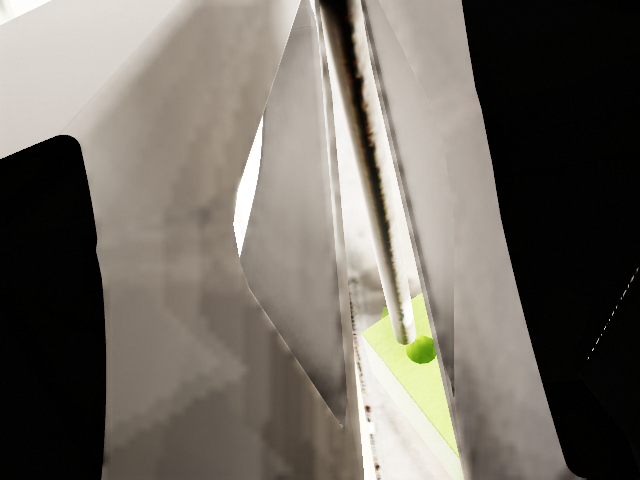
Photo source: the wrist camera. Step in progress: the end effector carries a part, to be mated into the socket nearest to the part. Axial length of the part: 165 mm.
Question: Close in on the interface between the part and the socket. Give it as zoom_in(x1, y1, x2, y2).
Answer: zoom_in(350, 280, 480, 410)
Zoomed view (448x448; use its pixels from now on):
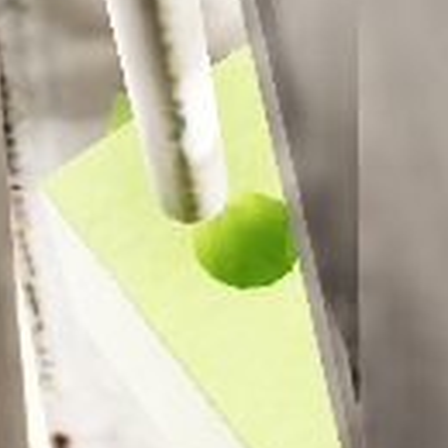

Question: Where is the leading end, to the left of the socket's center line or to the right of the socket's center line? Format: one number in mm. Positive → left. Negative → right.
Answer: 5

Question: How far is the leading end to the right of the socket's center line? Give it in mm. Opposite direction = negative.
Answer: -5

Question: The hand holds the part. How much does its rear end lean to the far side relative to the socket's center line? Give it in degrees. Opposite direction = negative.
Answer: -5.8

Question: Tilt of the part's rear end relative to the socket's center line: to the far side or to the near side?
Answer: near side

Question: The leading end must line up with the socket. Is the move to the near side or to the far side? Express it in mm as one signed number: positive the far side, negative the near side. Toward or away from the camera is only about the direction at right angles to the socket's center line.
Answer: -2

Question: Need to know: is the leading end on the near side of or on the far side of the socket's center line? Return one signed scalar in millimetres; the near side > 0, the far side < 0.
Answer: -2

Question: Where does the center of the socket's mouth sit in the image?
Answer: (247, 240)

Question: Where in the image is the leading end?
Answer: (191, 189)

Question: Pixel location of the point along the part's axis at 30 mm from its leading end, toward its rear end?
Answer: (163, 48)

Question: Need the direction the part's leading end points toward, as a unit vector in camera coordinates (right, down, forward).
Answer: [0.20, 0.52, 0.83]

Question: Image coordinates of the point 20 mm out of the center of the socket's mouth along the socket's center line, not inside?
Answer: (234, 136)

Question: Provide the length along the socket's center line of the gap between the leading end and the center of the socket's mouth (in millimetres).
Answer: 8 mm

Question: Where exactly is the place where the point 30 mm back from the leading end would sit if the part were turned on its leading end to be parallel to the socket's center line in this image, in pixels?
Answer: (162, 15)
